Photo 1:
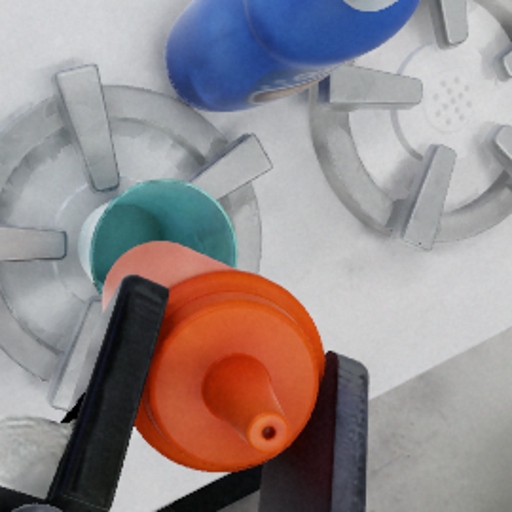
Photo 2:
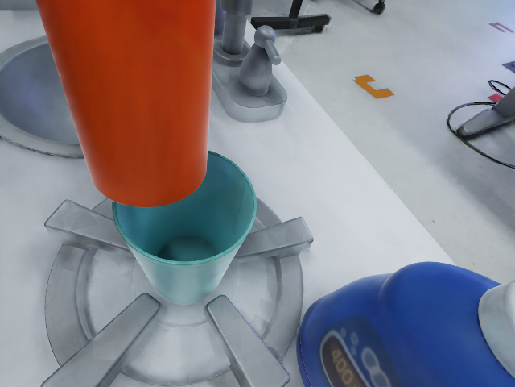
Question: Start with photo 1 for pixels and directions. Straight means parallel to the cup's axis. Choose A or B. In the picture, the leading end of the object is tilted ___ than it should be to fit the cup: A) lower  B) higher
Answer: B
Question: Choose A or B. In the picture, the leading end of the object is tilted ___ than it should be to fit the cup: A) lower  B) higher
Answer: B
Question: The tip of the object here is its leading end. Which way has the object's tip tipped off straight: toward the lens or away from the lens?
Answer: Away from the lens, by 7°.
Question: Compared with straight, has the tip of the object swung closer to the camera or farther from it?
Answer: farther
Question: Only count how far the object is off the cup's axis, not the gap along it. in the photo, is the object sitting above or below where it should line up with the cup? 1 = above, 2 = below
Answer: 2
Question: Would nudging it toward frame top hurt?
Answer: No
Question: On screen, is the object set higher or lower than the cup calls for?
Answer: lower
